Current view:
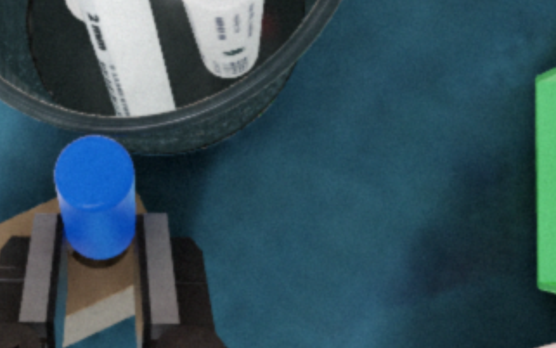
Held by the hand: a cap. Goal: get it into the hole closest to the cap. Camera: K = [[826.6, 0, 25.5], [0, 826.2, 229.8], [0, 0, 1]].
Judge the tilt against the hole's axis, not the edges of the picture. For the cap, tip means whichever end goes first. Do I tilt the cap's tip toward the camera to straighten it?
Yes.
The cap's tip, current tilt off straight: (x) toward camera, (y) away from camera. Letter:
y
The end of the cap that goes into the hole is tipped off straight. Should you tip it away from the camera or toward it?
toward
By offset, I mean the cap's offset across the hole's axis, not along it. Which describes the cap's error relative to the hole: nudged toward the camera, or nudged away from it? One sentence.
It's nudged toward the camera.
